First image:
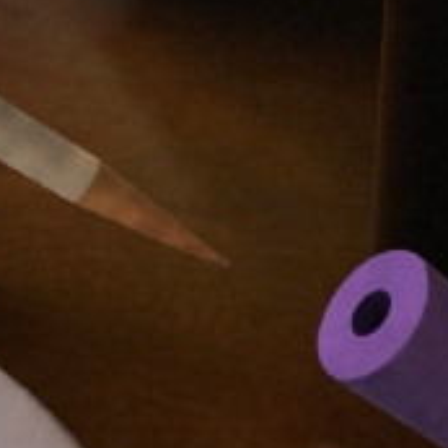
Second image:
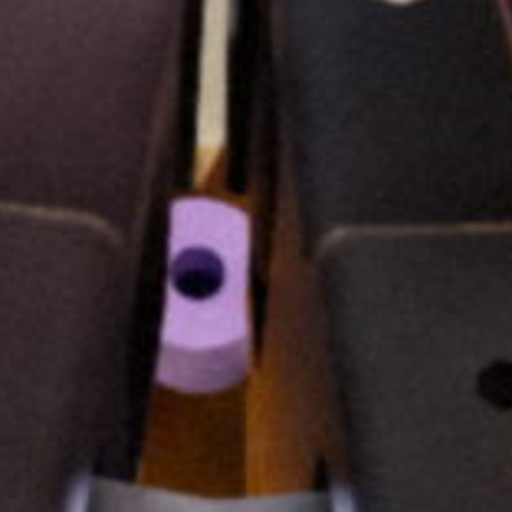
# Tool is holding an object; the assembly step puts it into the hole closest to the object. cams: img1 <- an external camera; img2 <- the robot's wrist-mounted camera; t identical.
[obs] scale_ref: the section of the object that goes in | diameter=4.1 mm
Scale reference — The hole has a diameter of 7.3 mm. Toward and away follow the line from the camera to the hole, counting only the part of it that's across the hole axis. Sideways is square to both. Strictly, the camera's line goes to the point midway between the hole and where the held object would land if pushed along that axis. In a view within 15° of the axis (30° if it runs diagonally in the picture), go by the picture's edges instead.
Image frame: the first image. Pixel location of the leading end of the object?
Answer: (230, 268)

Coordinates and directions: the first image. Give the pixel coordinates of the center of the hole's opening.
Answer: (370, 312)

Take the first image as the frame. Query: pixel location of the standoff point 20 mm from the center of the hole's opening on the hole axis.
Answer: (265, 236)

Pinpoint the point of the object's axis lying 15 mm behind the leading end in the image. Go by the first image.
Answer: (128, 206)

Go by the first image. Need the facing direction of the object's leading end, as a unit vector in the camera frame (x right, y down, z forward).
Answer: [0.68, 0.45, 0.58]

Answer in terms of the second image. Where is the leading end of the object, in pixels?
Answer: (199, 184)

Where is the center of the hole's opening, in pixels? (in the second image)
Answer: (197, 273)

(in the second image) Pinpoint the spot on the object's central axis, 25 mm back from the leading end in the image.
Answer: (205, 108)

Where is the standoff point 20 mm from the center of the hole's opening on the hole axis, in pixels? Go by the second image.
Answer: (196, 237)

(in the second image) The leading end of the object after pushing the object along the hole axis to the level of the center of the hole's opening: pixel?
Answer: (199, 223)

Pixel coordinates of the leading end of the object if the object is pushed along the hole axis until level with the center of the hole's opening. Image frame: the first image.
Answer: (334, 338)

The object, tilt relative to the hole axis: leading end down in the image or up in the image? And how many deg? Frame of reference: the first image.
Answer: 3° up

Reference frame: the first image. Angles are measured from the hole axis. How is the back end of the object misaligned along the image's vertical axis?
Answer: Tilted down

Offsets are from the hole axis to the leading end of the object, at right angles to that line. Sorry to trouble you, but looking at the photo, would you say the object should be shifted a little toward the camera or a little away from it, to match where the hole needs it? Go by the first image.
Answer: toward

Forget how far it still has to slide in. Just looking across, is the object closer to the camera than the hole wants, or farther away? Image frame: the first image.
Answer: farther away

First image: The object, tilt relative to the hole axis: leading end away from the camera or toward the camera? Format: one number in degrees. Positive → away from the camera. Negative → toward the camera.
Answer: -3

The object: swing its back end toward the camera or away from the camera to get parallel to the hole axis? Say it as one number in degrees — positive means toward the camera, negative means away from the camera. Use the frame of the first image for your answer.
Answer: 3

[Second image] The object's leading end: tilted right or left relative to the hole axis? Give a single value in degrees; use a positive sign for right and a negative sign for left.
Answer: -1
